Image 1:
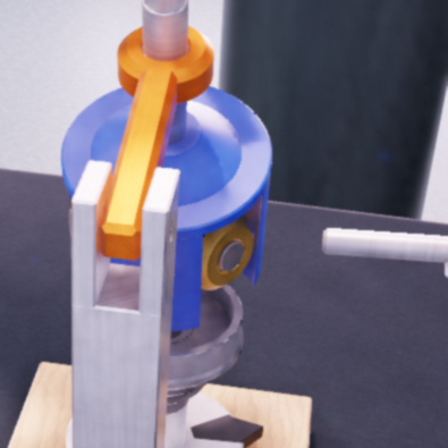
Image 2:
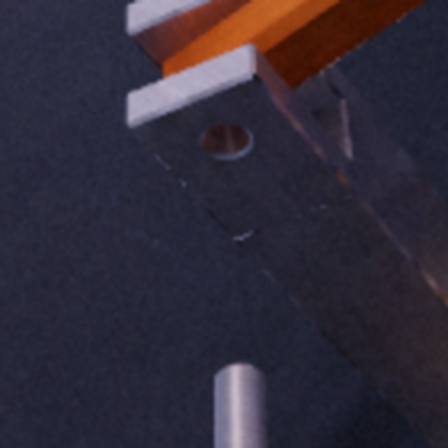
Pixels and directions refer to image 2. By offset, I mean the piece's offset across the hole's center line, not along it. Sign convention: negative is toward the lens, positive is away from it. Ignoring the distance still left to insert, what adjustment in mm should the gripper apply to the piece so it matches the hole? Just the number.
0.6
